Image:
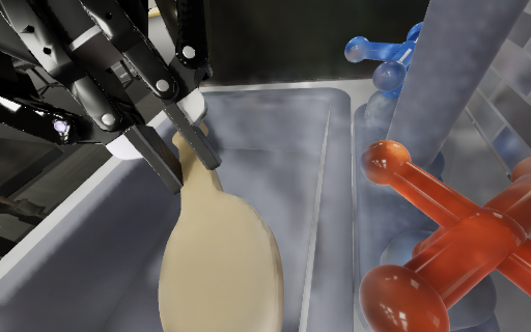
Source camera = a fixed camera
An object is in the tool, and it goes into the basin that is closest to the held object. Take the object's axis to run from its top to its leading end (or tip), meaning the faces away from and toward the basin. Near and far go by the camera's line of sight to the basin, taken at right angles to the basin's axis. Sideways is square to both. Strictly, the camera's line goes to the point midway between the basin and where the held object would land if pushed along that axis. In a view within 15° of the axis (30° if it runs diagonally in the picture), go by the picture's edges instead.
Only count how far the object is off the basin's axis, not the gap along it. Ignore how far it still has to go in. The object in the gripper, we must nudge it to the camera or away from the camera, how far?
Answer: Away from the camera, 24 mm.
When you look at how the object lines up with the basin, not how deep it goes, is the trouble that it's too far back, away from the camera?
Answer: No
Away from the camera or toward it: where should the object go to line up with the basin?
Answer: Away from it
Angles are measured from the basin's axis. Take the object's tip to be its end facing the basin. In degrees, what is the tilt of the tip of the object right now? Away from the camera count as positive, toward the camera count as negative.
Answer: -11°
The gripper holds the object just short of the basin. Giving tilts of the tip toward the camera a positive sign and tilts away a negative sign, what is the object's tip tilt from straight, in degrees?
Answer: +11°
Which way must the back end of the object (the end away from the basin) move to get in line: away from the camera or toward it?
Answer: Toward it
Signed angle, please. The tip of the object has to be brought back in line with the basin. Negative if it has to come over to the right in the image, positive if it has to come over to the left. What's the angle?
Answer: 10°
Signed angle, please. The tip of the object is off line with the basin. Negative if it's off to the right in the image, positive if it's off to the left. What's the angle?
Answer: -10°
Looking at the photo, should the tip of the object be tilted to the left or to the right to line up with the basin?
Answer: To the left.
